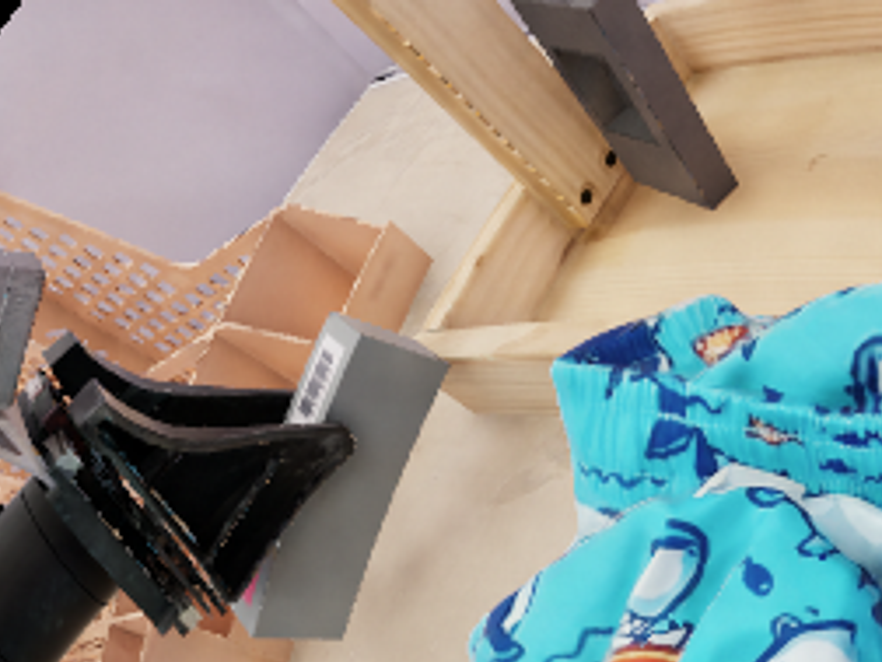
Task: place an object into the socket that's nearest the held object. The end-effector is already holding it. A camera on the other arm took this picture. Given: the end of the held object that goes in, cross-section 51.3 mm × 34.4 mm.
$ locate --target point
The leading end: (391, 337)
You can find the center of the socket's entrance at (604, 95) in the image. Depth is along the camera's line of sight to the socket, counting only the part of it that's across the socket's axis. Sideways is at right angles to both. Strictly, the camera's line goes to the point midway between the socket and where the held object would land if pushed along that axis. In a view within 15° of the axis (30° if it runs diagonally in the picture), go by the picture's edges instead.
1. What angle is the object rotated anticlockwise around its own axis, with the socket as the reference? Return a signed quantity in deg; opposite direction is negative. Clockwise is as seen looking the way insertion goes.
0.1
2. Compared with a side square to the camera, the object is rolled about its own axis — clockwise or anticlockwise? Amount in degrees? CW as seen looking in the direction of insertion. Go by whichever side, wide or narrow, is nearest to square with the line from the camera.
33.1° clockwise
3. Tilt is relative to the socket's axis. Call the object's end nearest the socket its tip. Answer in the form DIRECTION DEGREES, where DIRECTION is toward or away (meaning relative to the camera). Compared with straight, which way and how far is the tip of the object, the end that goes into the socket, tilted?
toward 8.7
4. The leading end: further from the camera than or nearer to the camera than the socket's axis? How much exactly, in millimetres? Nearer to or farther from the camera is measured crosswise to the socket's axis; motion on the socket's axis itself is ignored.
Unclear from this view: probably between 0.0 mm and 19.0 mm further. A closer look or another angle would help.
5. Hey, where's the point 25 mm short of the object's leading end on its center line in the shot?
(363, 394)
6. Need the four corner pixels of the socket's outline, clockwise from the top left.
(551, 48), (603, 58), (657, 144), (606, 128)
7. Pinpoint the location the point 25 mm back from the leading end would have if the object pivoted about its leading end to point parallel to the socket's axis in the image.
(354, 390)
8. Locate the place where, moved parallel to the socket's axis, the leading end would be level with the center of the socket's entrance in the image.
(599, 96)
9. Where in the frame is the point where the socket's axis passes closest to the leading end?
(394, 338)
